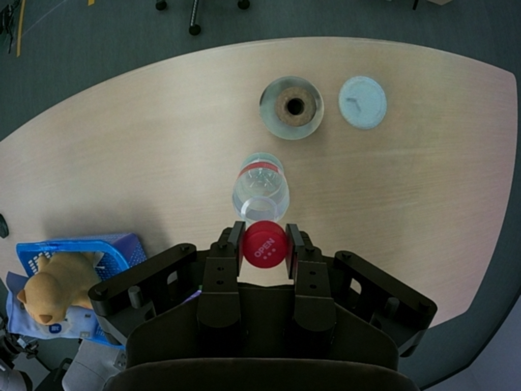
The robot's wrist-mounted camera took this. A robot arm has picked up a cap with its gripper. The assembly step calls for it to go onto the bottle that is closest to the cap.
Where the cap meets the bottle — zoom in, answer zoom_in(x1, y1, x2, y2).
zoom_in(200, 150, 320, 270)
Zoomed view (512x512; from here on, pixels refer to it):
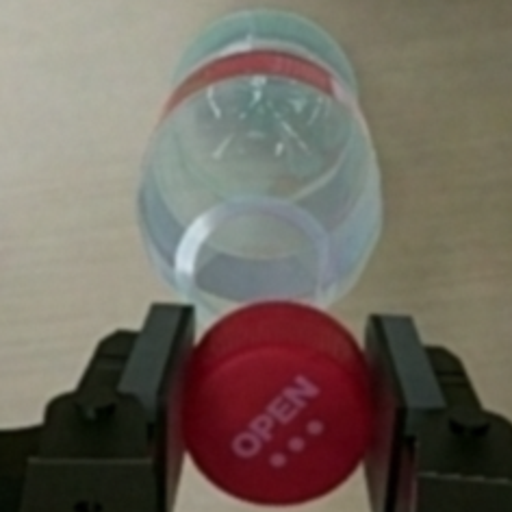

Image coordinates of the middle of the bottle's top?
(256, 273)

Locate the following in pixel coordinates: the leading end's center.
(277, 384)

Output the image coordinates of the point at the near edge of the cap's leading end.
(280, 300)

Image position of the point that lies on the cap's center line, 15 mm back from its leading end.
(276, 432)

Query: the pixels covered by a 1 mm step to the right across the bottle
5.1

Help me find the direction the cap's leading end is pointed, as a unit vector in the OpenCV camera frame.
[0.03, -0.29, 0.96]

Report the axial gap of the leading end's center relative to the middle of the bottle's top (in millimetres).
40.5 mm

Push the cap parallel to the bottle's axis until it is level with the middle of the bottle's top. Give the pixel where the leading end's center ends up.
(277, 276)

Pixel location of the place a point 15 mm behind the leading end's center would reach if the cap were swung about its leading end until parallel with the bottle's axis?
(277, 437)
